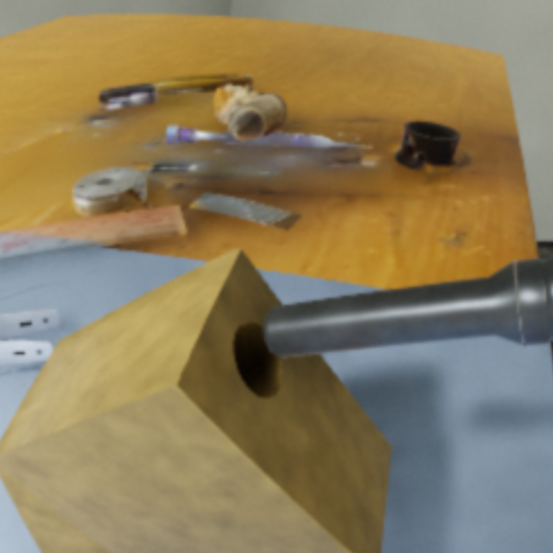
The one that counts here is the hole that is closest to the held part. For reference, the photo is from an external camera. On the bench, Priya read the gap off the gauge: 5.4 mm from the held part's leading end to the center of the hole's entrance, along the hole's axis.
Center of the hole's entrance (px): (259, 359)
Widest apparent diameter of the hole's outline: 80 px
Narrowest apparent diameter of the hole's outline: 44 px
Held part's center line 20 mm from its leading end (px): (425, 313)
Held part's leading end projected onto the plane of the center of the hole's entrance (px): (240, 345)

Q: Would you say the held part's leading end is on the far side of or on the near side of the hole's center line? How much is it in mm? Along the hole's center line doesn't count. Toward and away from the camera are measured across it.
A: 3.1 mm to the near side

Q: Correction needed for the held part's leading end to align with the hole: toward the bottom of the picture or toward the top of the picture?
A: Down

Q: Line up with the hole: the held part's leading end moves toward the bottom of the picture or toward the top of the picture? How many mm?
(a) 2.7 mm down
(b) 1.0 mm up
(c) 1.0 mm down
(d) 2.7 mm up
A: a

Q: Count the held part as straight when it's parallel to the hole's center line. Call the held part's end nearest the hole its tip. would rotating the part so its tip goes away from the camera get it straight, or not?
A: yes
